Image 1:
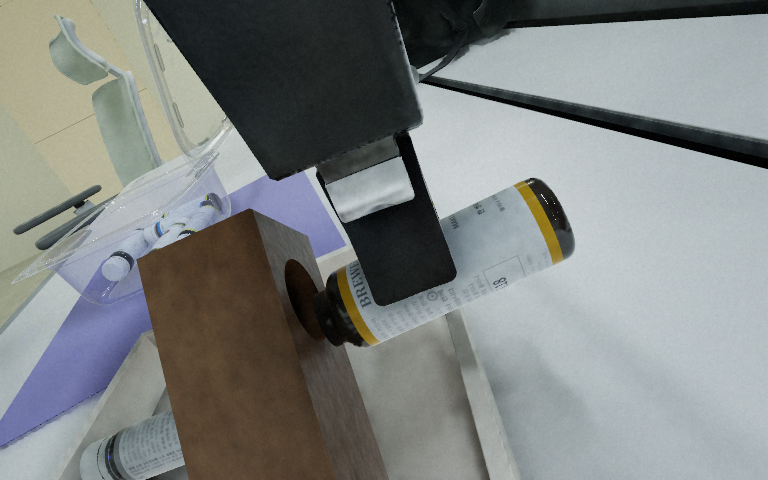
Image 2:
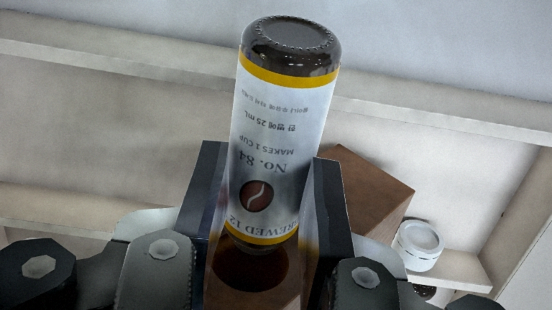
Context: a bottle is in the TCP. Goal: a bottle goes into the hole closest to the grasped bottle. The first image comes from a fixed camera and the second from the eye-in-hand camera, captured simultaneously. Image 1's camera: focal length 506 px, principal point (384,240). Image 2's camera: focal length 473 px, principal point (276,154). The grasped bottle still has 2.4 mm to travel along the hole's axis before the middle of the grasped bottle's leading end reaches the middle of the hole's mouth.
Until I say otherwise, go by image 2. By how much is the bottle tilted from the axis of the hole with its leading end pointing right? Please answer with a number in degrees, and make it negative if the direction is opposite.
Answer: 1
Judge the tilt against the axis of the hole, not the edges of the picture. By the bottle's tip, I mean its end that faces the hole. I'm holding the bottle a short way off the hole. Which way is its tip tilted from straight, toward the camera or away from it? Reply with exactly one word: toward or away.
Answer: away
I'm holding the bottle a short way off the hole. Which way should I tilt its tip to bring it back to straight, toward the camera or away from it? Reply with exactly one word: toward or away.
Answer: toward
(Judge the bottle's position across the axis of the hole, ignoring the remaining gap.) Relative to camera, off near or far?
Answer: Far
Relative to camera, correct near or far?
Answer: Near
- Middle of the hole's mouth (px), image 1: (306,299)
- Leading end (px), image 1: (327,319)
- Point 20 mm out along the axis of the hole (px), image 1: (372,272)
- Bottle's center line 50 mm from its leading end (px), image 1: (491,244)
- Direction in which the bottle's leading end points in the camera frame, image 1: [-0.89, 0.43, 0.14]
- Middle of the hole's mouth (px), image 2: (249,258)
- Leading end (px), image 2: (256,235)
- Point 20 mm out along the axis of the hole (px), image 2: (260,211)
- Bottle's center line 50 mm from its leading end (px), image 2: (281,102)
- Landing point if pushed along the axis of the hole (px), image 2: (255,240)
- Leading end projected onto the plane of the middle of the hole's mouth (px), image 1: (319,322)
